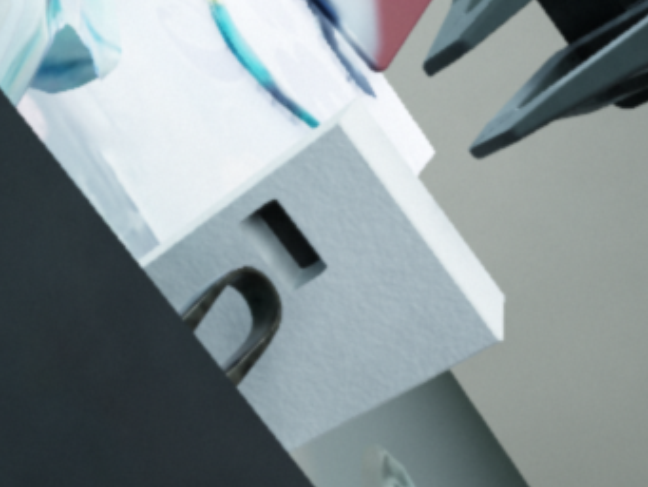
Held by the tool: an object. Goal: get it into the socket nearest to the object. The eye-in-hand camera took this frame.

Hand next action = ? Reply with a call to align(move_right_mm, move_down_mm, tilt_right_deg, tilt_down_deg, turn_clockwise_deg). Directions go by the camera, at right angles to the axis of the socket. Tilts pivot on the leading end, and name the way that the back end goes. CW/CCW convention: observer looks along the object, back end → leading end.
align(-0.2, -0.8, 13, -14, -2)
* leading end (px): (259, 287)
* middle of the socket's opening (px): (282, 246)
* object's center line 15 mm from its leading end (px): (225, 326)
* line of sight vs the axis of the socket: 23°
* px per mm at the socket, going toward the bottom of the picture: 4.0
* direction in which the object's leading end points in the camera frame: [0.54, -0.57, 0.62]
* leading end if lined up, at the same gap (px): (258, 283)
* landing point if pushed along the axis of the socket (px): (283, 249)
